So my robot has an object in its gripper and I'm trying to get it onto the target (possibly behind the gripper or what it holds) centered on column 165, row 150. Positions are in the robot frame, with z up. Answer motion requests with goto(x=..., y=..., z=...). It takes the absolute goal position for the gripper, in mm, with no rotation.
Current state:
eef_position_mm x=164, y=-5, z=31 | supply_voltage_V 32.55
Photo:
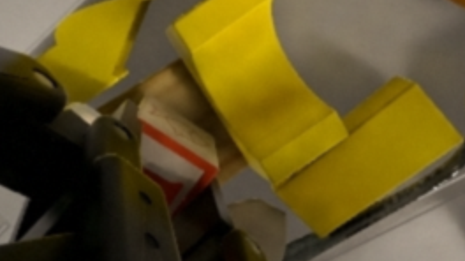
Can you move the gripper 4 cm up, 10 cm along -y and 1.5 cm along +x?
goto(x=179, y=-105, z=71)
